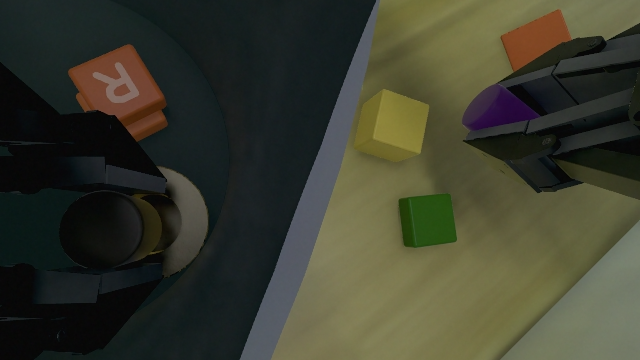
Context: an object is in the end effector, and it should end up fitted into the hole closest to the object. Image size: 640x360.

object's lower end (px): (128, 229)
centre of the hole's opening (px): (148, 222)
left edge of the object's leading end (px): (93, 229)
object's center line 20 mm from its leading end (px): (113, 229)
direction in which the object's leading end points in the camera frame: [-0.19, 0.12, 0.97]
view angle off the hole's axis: 7.4°

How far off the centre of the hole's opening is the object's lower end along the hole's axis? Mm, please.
Unclear from nearly end-on: roughly 0 to 13 mm. A side view would settle it.
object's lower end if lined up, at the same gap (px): (145, 222)
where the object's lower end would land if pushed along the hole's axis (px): (131, 229)
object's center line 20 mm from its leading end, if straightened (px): (118, 229)

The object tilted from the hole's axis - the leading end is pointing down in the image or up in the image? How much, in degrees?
0.3° down

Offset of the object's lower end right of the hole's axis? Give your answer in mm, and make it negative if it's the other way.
-7

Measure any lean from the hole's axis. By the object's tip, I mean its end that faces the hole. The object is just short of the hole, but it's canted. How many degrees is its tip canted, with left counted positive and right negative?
-5.0°

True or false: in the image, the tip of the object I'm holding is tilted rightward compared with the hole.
True

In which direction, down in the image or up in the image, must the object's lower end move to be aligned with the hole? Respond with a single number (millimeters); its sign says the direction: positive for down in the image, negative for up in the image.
-3

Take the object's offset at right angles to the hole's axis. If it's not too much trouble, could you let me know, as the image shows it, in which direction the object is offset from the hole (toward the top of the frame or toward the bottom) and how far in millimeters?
Toward the bottom of the frame, 3 mm
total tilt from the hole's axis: 5.0°
